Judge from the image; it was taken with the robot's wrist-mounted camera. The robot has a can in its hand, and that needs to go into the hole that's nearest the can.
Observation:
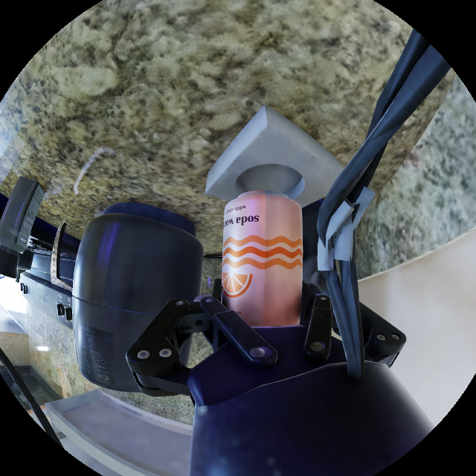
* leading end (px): [263, 199]
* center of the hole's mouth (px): [269, 187]
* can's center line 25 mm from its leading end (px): [263, 227]
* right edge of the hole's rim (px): [304, 187]
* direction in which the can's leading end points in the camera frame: [0.03, -0.99, 0.13]
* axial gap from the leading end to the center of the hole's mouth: 24.6 mm
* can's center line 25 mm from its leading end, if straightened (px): [263, 225]
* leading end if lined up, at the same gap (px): [270, 208]

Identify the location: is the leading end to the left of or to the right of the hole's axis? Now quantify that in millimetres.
6.9 mm left

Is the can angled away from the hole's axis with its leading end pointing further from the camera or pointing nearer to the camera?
nearer

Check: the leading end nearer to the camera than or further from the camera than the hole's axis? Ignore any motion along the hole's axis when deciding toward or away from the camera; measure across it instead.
nearer

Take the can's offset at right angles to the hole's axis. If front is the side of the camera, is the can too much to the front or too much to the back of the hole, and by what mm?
Too much to the front, 16.1 mm.
